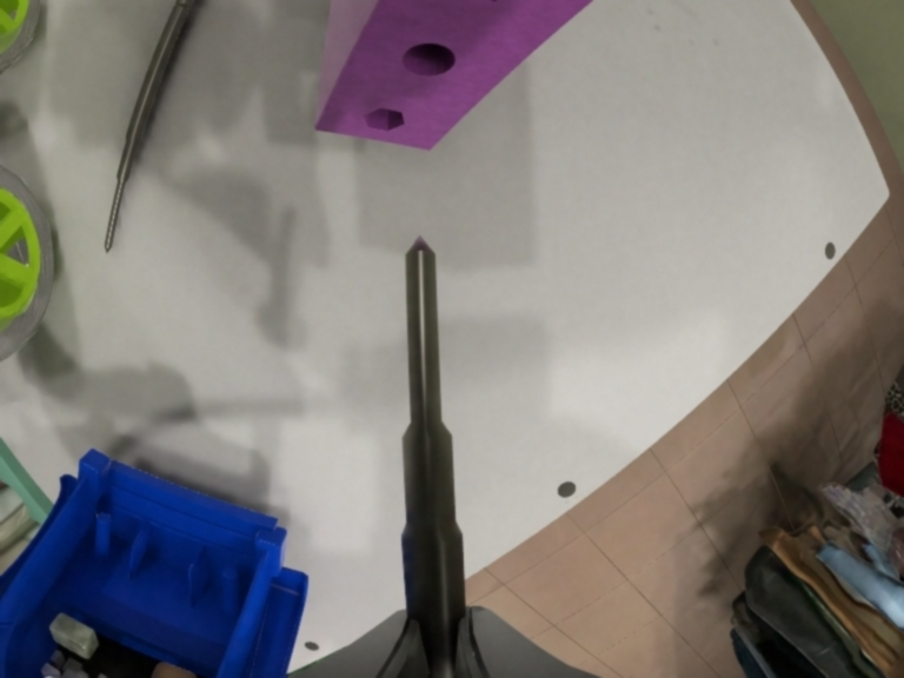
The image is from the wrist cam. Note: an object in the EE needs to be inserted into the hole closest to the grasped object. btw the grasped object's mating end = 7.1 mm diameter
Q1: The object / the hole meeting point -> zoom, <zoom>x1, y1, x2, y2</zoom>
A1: <zoom>210, 0, 670, 460</zoom>
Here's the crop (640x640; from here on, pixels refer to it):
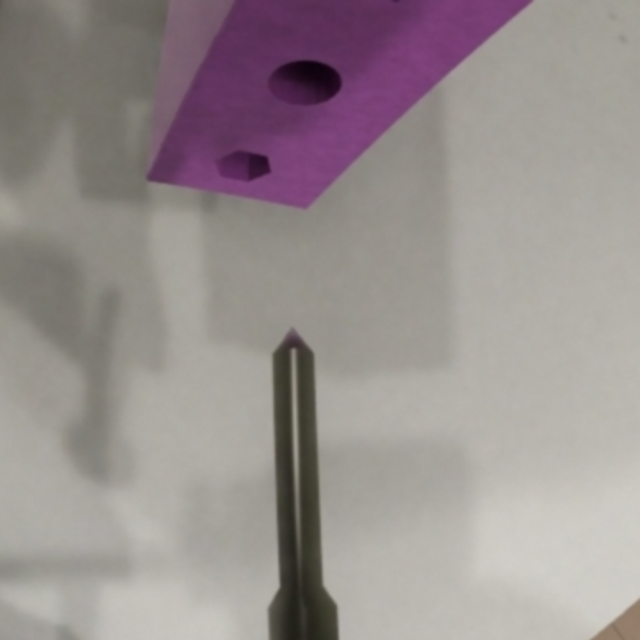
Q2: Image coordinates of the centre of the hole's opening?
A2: [304, 83]
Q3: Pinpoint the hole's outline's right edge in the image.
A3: [342, 83]
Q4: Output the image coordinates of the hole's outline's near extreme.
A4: [305, 60]
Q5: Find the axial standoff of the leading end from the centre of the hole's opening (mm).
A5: 29.5 mm
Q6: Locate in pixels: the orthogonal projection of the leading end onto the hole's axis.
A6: [308, 310]
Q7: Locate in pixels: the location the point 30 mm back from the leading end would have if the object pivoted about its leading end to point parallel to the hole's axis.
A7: [299, 612]
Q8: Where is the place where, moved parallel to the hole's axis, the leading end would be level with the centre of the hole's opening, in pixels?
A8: [290, 108]
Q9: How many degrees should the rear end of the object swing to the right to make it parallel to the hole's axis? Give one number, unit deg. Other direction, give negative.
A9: -1
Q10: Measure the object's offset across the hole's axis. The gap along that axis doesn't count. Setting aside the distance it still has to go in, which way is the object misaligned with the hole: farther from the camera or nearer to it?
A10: Farther
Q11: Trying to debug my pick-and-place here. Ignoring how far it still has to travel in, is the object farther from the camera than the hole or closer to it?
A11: Farther
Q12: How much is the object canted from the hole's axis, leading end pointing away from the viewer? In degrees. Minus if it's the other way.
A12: 0
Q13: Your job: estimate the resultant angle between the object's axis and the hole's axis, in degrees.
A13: 1°
